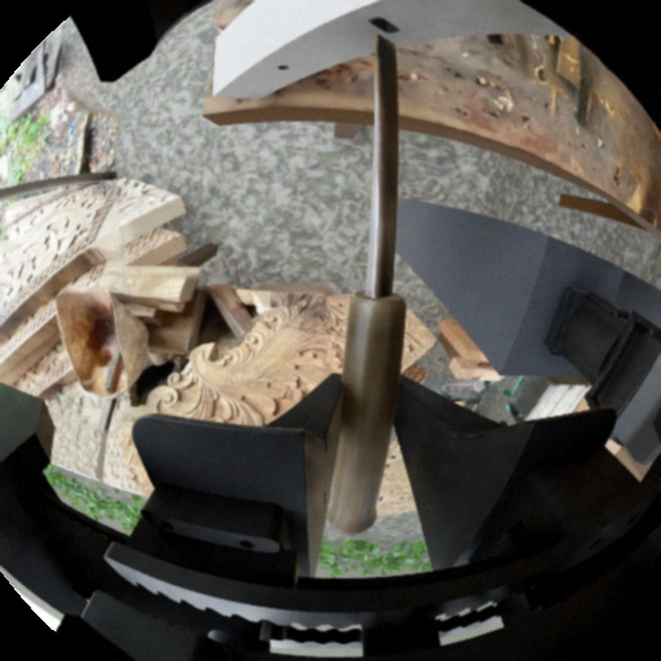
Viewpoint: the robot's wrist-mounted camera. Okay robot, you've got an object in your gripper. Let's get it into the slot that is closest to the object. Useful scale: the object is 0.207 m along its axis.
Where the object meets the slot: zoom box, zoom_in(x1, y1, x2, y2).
zoom_in(280, 0, 440, 160)
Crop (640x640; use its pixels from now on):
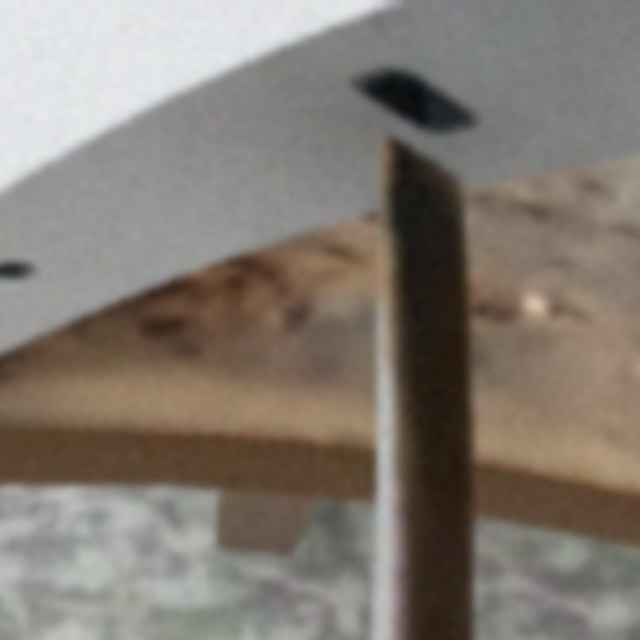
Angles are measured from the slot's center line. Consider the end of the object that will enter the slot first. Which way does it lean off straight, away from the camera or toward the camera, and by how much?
Away from the camera, 9°
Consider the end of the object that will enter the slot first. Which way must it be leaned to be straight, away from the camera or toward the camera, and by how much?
Toward the camera, 9°
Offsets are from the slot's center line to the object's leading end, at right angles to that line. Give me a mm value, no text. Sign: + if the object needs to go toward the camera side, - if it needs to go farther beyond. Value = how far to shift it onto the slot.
-2
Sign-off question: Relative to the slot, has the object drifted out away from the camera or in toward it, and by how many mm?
In toward the camera, 2 mm
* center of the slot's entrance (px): (416, 102)
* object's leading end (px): (422, 156)
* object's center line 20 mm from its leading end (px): (426, 332)
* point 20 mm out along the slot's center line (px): (422, 279)
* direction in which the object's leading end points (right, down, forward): [0.03, -0.94, -0.35]
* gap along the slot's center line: 7 mm
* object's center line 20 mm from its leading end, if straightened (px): (427, 347)
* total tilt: 9 degrees
